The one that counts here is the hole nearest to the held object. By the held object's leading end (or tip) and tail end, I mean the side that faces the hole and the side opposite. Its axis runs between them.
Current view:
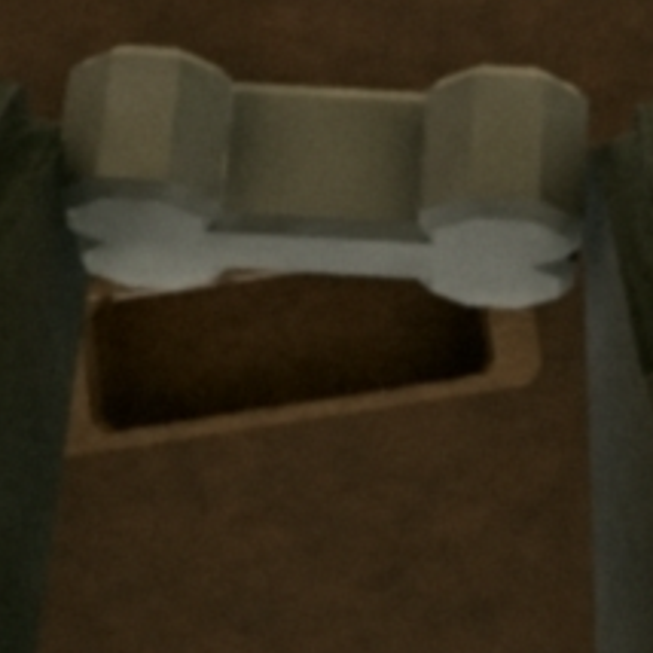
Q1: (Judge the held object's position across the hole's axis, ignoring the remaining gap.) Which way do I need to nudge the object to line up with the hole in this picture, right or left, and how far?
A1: Left, 3.5 mm
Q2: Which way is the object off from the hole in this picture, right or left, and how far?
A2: Right, 3.5 mm
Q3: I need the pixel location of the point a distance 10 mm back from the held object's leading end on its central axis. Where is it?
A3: (325, 171)
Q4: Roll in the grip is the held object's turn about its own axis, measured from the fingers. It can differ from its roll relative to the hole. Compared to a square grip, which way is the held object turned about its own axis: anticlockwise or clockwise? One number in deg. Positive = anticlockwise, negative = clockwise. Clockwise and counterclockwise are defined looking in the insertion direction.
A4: -2
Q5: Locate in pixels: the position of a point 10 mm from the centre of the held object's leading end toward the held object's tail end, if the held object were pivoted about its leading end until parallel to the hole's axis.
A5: (329, 220)
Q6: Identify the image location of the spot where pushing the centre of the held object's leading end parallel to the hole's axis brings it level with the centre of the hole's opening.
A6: (331, 256)
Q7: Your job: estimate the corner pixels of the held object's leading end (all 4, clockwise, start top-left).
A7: (119, 148), (551, 171), (547, 314), (100, 289)
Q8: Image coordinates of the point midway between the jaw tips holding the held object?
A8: (323, 87)
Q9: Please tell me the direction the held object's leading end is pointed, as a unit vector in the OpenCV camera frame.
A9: [-0.02, 0.49, 0.87]
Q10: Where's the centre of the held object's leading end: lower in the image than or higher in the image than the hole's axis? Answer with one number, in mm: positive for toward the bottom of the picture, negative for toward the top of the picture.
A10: -6.5
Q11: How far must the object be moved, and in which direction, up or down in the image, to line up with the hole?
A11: 6.5 mm down
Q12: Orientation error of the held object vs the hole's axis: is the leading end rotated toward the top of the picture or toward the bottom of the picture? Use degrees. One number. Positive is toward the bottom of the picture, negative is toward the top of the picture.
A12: 18
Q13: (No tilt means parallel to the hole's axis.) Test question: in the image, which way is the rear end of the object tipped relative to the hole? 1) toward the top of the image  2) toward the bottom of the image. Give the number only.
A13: 1
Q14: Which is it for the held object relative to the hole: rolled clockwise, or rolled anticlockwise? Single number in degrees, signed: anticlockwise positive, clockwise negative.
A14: -12
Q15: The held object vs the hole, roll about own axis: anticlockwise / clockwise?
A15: Clockwise
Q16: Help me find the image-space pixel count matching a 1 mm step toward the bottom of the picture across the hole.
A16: 12.6
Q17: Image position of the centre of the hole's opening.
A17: (287, 337)
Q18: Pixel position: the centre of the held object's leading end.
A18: (329, 229)
